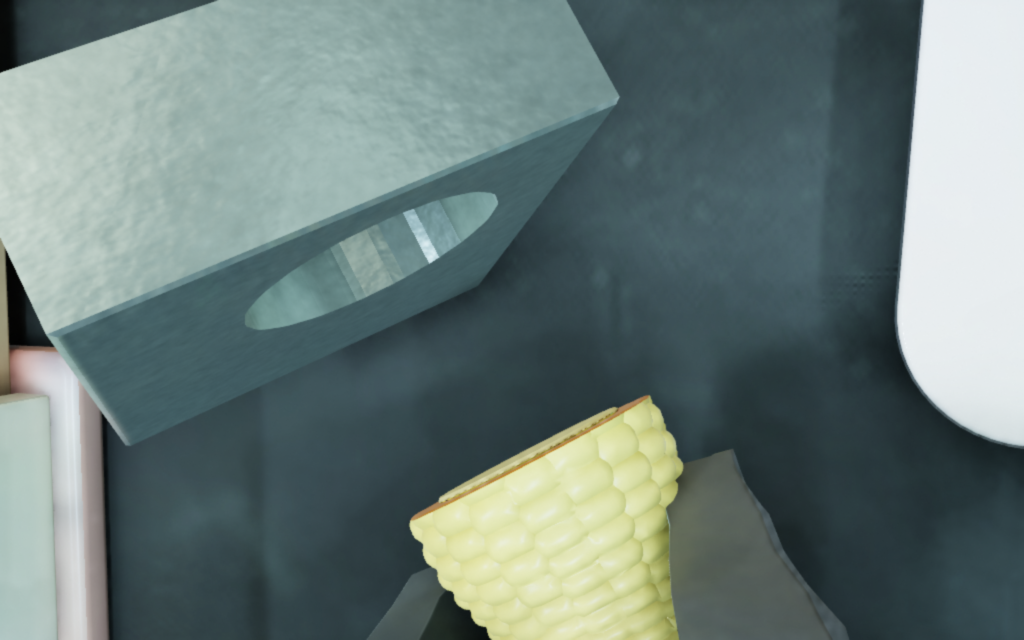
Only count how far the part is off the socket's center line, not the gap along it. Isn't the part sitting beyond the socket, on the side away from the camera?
No

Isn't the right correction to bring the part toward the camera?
No

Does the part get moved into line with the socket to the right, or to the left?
left

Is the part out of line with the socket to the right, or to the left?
right

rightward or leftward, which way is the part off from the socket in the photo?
rightward
